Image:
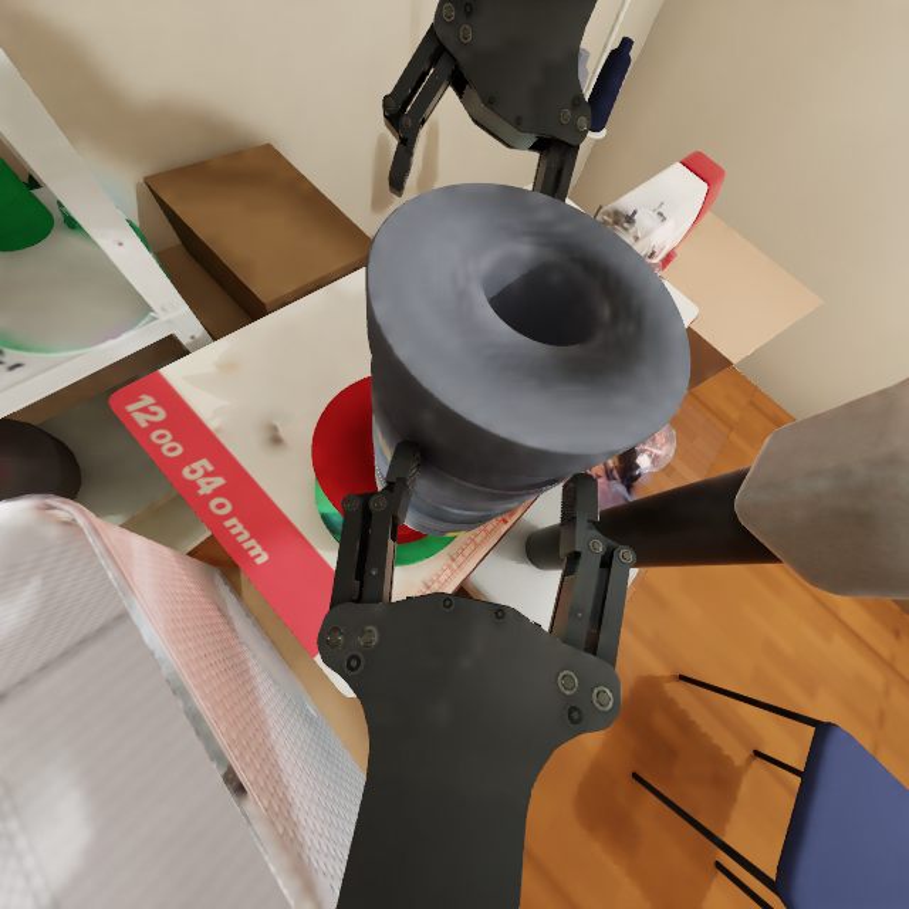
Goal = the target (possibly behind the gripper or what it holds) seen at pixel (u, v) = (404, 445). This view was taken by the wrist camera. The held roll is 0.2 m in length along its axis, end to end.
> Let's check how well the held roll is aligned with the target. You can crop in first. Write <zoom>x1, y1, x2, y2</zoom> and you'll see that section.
<zoom>170, 250, 670, 750</zoom>
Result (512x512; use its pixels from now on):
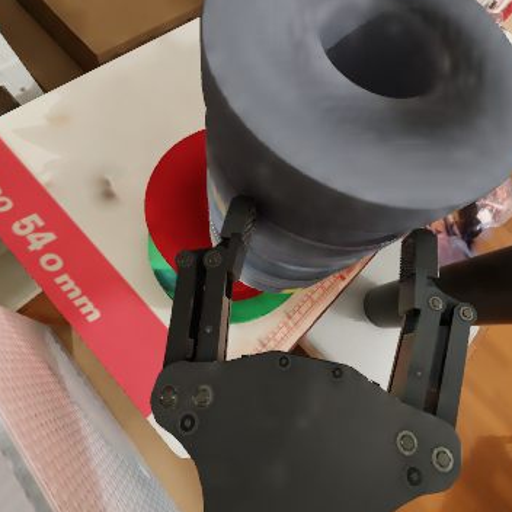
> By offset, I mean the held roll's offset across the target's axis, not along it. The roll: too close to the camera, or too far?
Too close
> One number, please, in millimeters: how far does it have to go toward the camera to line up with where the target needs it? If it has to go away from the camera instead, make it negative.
-17.8 mm
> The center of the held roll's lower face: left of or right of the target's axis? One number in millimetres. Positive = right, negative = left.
42.7
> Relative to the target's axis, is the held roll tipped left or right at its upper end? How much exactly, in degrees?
right, 1°
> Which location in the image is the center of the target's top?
(239, 199)
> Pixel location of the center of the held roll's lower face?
(279, 224)
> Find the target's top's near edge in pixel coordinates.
(207, 286)
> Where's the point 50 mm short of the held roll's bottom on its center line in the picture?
(291, 203)
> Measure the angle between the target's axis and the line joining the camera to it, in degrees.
22°
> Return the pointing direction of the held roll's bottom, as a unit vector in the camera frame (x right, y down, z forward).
[-0.22, 0.37, 0.90]
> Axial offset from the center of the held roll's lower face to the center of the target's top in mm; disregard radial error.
Hard to tell at this size: probably 0 to 34 mm. A closer look would help.
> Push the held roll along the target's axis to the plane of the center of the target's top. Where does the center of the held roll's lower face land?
(276, 230)
